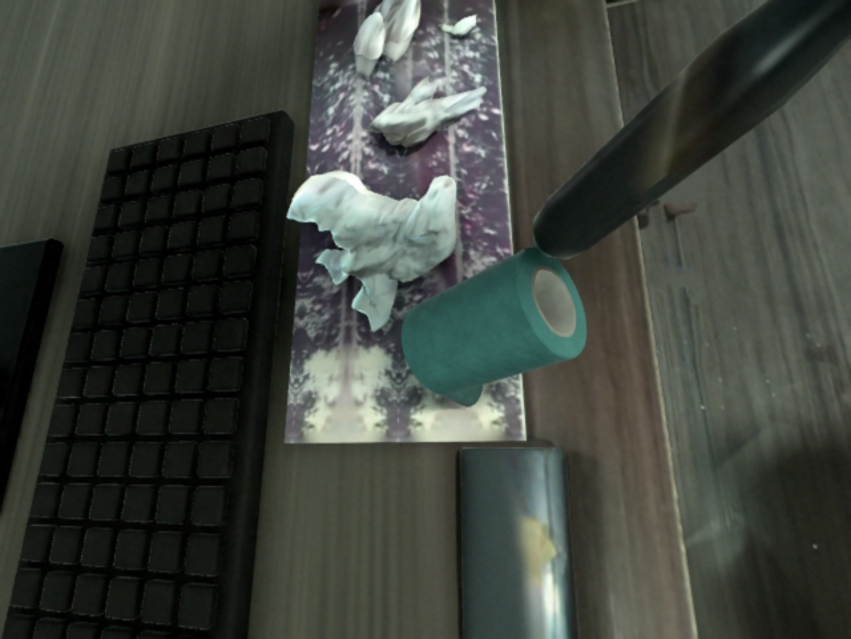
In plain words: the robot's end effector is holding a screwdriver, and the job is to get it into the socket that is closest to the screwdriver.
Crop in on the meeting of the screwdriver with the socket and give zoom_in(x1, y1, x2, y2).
zoom_in(470, 60, 820, 410)
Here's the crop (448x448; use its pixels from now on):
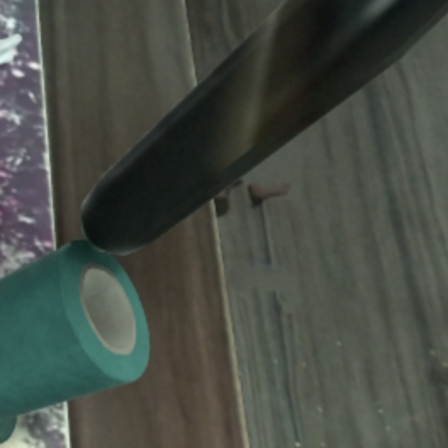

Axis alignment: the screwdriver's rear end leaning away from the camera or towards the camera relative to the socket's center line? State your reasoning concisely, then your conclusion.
If it were straight, the screwdriver would be seen about 65° from end-on
It's seen about 55° from end-on
Its rear end leans 65 - 55 = 10° towards the camera, so its leading end points away from the camera
Answer: towards

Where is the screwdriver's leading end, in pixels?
(94, 237)

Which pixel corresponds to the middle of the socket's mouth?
(108, 308)

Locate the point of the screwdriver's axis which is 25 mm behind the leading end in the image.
(173, 170)

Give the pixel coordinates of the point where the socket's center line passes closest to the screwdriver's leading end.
(118, 304)

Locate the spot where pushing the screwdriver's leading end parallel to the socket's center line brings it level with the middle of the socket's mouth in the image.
(85, 241)
